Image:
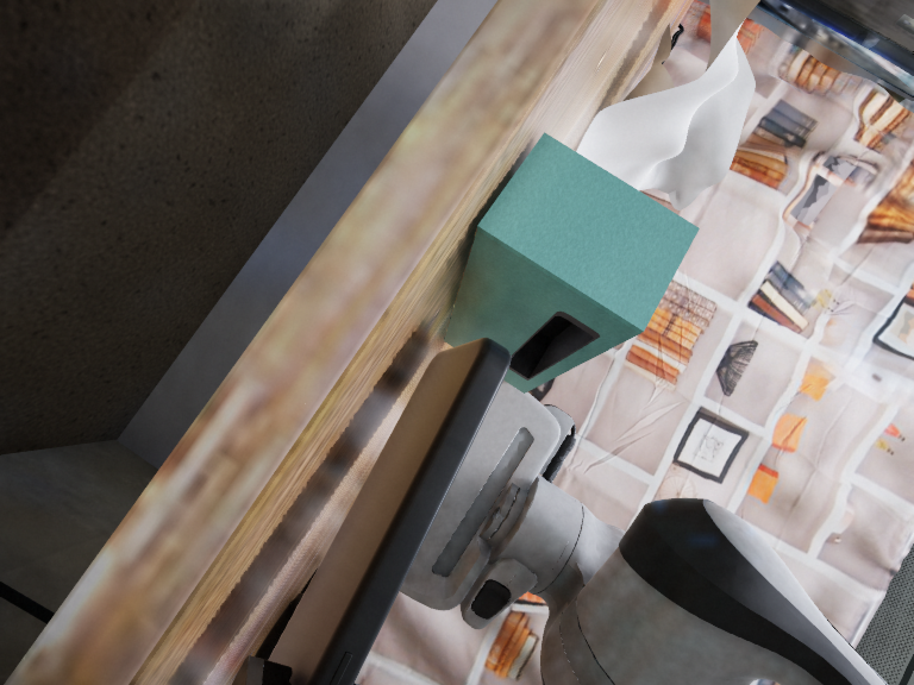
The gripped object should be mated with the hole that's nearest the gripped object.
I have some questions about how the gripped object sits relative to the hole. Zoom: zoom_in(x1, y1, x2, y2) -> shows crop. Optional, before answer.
zoom_in(80, 80, 650, 650)
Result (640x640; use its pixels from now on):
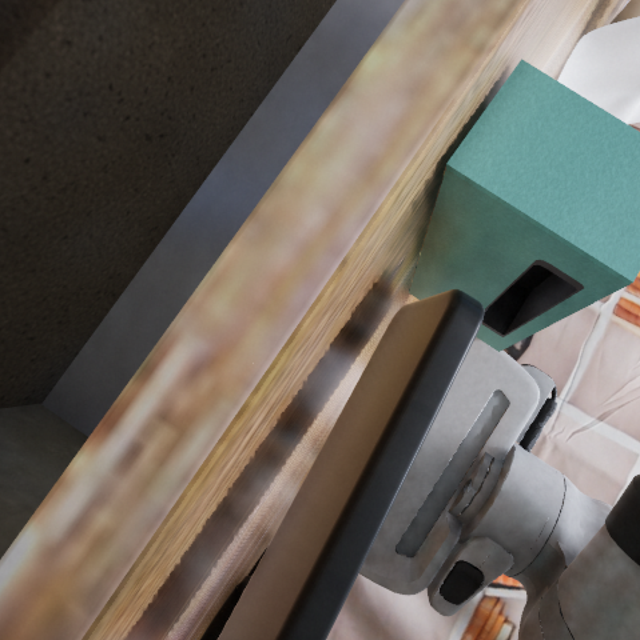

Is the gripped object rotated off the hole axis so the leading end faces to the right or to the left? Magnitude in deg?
5° left

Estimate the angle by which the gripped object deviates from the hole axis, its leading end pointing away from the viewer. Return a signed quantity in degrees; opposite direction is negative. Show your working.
If it were straight, the gripped object would be seen about 75° from end-on
It's seen about 77° from end-on
Its tail end leans 77 - 75 = 2° away from the viewer, so its leading end points toward the viewer
=> -2

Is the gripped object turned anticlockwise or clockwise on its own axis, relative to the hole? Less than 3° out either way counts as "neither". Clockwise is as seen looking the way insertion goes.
Clockwise

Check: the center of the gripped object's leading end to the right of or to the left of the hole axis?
Left

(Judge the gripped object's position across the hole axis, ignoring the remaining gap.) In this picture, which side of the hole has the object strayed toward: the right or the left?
It has strayed toward the left.
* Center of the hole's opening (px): x=516, y=306
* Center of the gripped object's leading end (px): x=437, y=303
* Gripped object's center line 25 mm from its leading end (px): x=407, y=360
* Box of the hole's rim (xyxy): [477, 262, 578, 335]
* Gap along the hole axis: 15.2 mm
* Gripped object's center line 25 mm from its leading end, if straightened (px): x=401, y=357
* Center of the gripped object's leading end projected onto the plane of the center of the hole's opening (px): x=458, y=272
